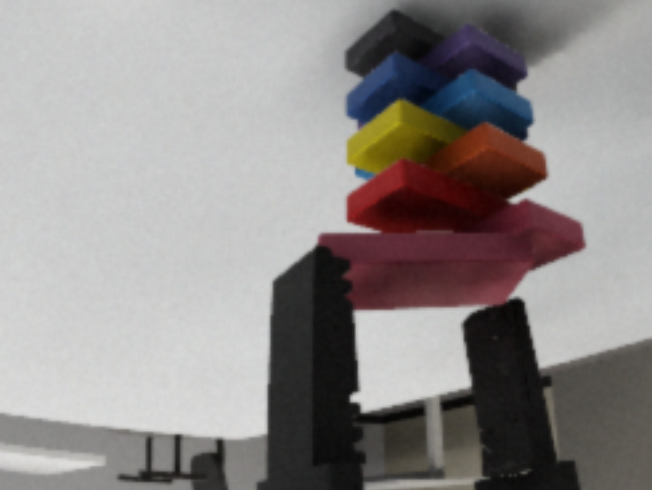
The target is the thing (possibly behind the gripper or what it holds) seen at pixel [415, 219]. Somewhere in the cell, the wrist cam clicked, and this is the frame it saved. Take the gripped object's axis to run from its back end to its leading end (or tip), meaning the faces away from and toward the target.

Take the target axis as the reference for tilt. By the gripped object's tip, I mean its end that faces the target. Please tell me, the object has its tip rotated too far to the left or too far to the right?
Too far to the left.
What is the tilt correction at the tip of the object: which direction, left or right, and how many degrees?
Right, 7°
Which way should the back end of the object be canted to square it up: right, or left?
It should be canted left.
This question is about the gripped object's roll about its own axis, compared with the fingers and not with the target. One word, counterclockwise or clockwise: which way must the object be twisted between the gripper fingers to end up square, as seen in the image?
clockwise
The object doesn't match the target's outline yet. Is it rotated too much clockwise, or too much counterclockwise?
It's rotated too much counterclockwise.
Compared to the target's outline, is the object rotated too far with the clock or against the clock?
against
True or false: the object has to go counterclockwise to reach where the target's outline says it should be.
False.
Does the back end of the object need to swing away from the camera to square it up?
Yes
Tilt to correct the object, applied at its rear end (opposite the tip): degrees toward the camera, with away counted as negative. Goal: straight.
-8°
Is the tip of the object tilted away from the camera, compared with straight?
Yes
